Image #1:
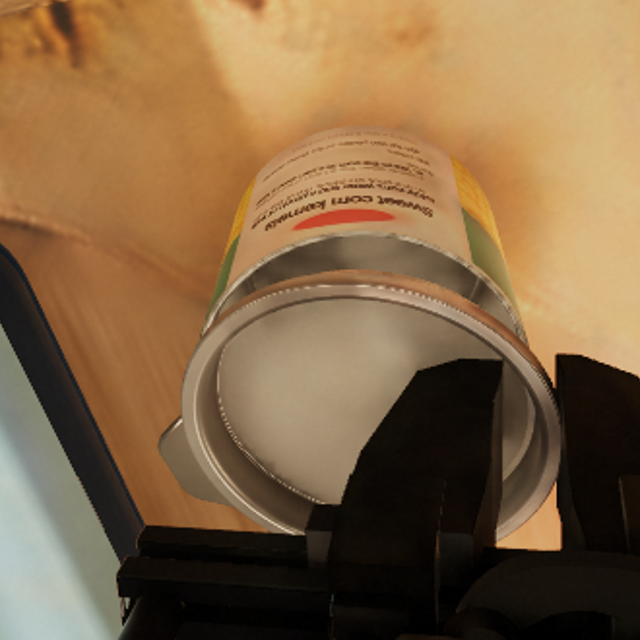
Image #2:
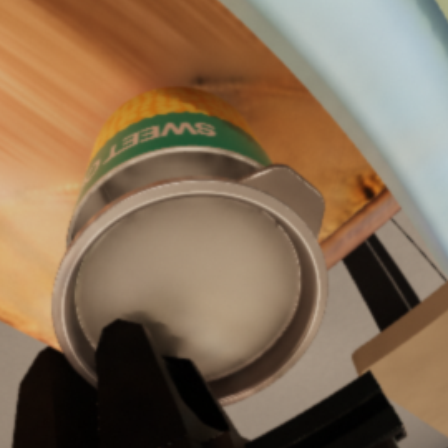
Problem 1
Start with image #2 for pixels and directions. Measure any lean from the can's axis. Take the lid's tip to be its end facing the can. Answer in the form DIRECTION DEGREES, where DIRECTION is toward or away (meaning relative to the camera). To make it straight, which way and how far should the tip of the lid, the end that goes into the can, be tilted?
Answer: toward 11
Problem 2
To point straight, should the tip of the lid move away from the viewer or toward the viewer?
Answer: toward
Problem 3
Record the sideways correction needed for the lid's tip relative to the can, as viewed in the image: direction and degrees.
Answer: Right, 4°
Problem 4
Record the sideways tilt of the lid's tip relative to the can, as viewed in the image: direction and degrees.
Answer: Left, 4°
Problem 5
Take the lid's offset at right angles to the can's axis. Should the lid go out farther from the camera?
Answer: No
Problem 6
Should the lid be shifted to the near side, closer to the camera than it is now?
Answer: Yes
